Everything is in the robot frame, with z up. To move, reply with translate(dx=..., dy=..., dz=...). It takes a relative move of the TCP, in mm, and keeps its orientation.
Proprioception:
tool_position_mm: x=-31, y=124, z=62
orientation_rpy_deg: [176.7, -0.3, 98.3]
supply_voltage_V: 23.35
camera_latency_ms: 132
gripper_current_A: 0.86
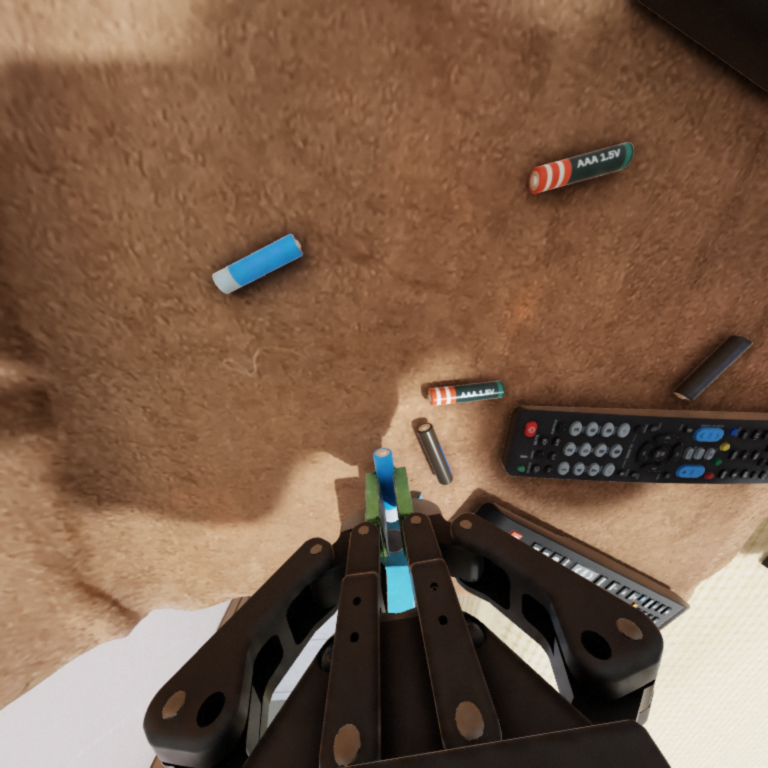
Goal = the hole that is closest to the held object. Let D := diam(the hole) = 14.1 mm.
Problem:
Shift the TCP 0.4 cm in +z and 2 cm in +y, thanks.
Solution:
translate(dx=0, dy=20, dz=4)
